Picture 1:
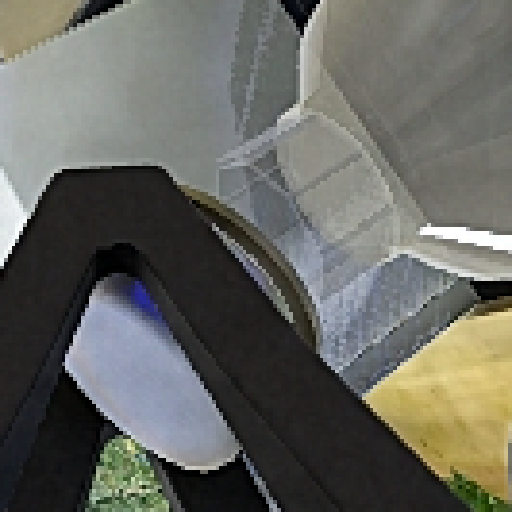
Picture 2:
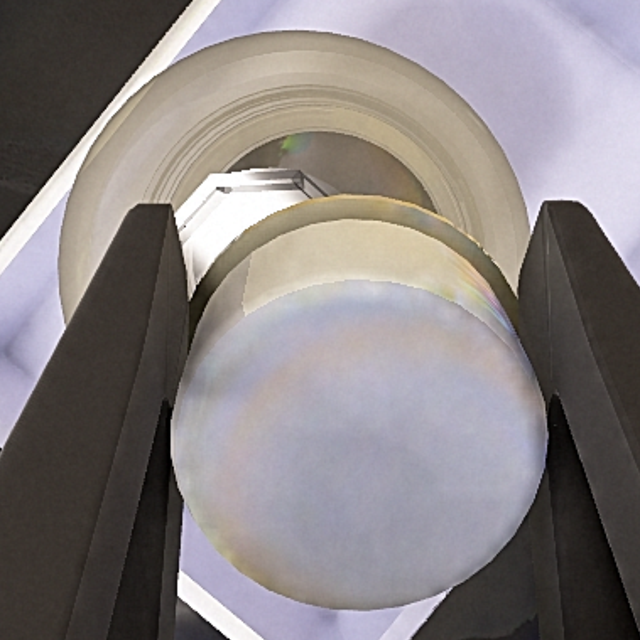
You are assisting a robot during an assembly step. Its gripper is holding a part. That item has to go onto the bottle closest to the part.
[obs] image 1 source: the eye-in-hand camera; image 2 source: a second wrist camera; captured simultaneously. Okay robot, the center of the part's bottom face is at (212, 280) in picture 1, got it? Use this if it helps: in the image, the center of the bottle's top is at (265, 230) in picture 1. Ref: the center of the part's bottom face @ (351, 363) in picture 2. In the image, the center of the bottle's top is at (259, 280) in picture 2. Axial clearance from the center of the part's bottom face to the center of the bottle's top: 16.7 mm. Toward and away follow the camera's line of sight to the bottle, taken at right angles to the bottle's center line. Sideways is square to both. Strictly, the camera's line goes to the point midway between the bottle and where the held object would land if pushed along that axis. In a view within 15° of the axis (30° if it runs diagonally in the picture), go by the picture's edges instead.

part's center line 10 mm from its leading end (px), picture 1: (169, 333)
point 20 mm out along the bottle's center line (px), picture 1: (160, 299)
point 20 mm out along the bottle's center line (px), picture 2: (242, 286)
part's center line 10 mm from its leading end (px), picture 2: (355, 409)
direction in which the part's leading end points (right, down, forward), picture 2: [0.01, -0.28, 0.96]
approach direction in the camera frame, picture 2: [0.04, 0.01, 1.00]
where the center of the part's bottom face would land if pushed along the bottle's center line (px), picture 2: (350, 346)
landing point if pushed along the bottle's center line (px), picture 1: (304, 219)

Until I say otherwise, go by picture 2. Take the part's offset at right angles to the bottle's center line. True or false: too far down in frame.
True

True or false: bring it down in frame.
False

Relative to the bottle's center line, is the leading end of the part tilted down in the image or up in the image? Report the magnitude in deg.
16.8° up

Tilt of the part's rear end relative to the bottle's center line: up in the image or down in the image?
down

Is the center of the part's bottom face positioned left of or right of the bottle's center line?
right

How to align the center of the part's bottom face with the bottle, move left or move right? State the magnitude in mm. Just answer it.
10 mm left

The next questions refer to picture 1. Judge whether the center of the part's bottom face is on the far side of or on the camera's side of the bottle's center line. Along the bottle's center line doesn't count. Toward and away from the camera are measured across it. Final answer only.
camera's side

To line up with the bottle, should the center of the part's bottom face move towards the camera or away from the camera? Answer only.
away

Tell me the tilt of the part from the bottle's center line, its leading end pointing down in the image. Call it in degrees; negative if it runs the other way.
-14.1
